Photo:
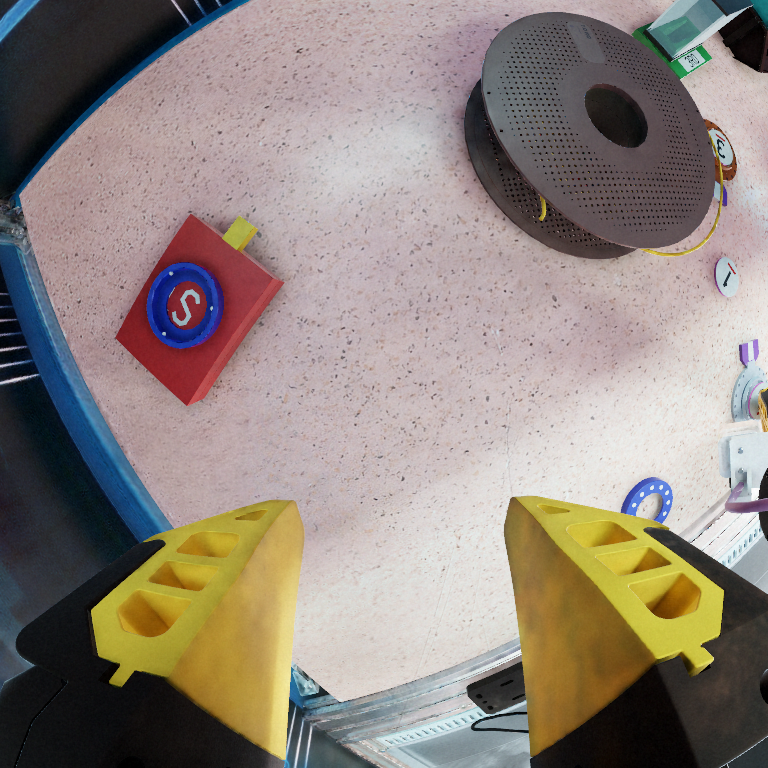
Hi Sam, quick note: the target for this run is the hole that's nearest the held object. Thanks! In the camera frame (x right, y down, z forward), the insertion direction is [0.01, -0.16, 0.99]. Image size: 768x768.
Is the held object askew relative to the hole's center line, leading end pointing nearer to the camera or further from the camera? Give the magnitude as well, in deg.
9° further
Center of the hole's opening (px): [756, 399]
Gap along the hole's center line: 5.0 mm
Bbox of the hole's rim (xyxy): [746, 380, 766, 419]
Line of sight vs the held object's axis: 47°
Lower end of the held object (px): [759, 400]
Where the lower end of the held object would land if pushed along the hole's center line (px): [756, 399]
